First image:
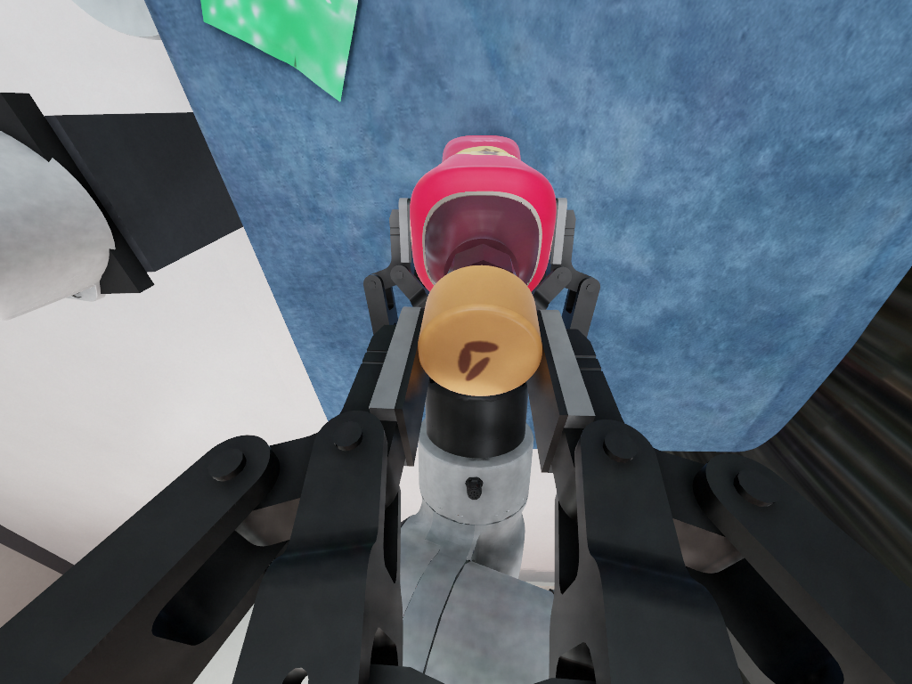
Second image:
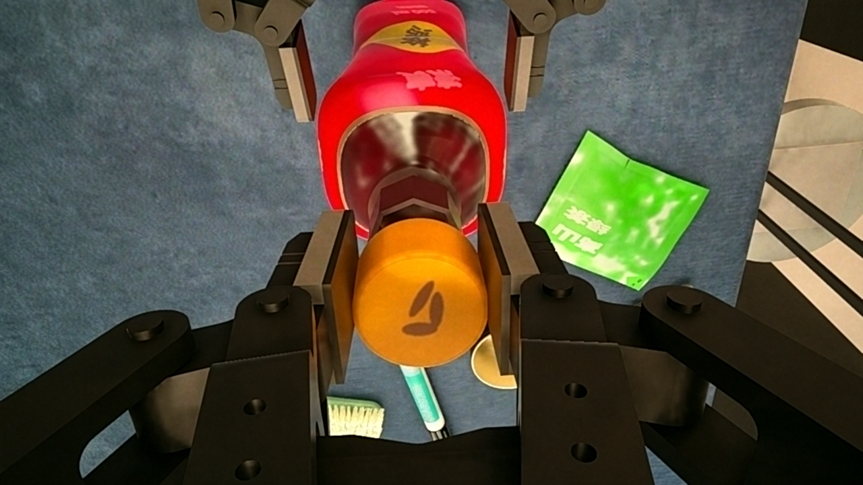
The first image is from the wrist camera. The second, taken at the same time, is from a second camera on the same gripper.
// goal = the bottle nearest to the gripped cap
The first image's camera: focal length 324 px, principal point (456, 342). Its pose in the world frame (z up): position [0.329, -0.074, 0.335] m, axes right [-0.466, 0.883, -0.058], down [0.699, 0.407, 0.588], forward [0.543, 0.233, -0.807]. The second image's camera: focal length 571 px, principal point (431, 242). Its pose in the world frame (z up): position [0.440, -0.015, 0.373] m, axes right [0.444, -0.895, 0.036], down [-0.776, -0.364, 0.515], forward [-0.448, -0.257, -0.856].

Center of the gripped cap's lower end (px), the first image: (479, 313)
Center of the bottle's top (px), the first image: (481, 298)
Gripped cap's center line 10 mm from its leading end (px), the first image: (479, 337)
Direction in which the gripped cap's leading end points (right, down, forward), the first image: [0.07, -0.67, 0.74]
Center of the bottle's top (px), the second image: (415, 241)
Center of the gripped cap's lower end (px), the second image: (419, 274)
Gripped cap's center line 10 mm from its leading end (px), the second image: (420, 295)
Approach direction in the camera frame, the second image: [-0.04, -0.51, 0.86]
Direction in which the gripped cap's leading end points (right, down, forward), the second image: [-0.04, -0.43, 0.90]
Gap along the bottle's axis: 13 mm
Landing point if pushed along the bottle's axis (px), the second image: (418, 247)
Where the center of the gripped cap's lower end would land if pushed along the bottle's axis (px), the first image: (479, 292)

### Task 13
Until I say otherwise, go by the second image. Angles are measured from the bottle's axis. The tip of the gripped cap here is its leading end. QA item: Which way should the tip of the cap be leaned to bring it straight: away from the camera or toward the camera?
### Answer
The tip should be leaned 6° toward the camera.

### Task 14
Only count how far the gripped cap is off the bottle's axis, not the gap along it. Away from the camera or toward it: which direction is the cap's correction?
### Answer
Toward the camera.

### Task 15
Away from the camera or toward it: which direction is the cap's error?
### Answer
Away from the camera.
